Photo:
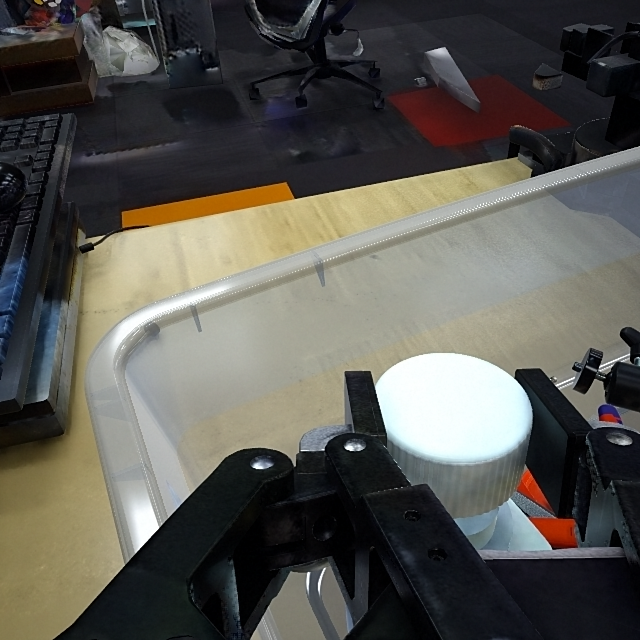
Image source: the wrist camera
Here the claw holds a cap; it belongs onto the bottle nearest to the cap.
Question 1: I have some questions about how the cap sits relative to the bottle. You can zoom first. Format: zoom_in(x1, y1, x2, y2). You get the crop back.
zoom_in(290, 350, 550, 610)
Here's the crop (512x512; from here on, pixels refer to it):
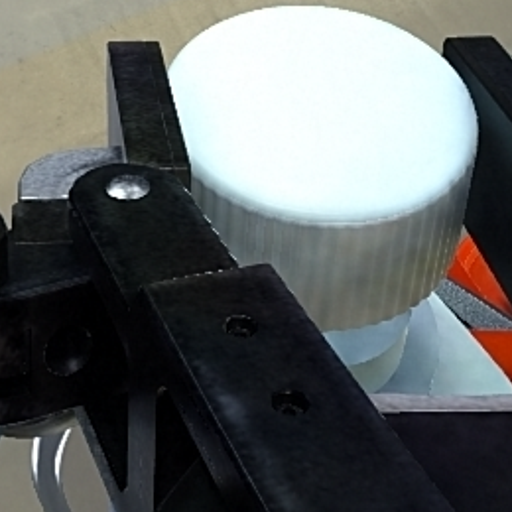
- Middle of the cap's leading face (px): [305, 208]
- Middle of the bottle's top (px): [318, 282]
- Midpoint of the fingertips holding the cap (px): [292, 102]
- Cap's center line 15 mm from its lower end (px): [312, 129]
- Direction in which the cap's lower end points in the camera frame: [0.05, 0.81, 0.59]
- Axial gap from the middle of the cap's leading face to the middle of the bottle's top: 22.8 mm
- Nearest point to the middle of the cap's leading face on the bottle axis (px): [331, 188]
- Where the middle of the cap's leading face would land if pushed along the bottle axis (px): [293, 302]
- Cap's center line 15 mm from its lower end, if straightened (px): [313, 136]
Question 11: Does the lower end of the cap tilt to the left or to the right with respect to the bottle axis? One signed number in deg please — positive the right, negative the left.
1
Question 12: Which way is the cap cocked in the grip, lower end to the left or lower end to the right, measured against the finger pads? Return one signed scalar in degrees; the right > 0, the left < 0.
2
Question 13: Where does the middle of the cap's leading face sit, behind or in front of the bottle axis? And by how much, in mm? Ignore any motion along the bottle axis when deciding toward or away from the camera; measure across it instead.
4.2 mm in front
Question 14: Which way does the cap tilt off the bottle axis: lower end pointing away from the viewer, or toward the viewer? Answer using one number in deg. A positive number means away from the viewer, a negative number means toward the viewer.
-4
